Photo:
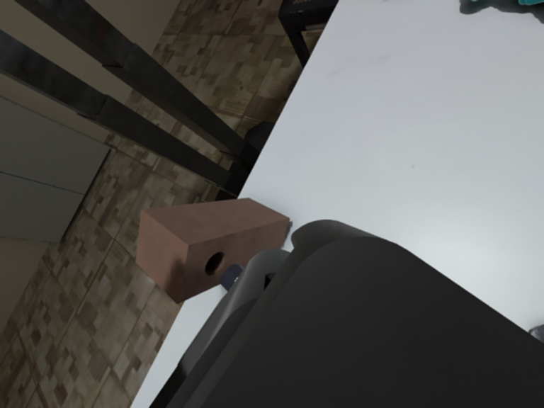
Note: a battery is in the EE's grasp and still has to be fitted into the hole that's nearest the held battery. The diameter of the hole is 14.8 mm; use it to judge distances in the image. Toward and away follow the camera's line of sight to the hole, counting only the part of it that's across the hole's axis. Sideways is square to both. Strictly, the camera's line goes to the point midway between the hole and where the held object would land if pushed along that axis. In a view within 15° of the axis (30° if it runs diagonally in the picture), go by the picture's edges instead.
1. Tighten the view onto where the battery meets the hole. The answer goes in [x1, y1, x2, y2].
[170, 220, 270, 320]
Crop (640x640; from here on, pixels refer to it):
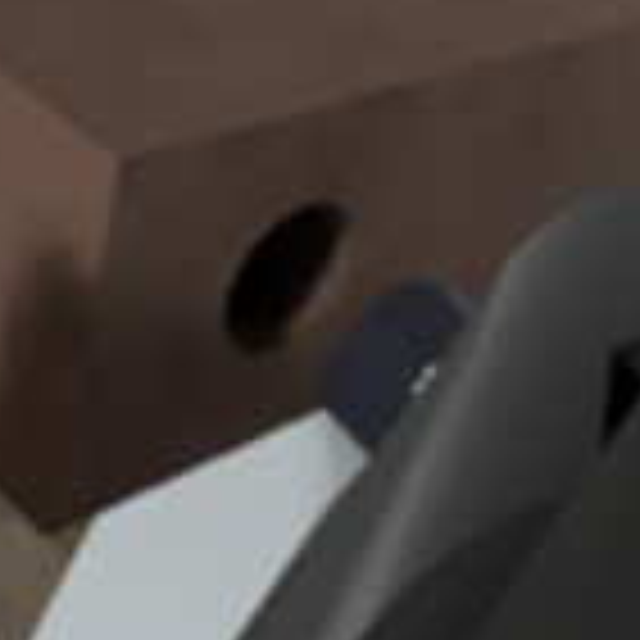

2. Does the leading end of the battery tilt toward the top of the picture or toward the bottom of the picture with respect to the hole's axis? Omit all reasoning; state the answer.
Up

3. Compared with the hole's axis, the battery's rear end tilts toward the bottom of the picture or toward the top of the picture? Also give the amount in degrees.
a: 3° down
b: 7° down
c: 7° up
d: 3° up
b
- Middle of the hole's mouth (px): (293, 277)
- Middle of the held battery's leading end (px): (380, 340)
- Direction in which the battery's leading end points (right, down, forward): [-0.71, -0.51, 0.48]
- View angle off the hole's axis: 55°
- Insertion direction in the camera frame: [-0.77, -0.37, 0.52]
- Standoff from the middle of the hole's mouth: 10.8 mm
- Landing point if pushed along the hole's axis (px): (297, 277)
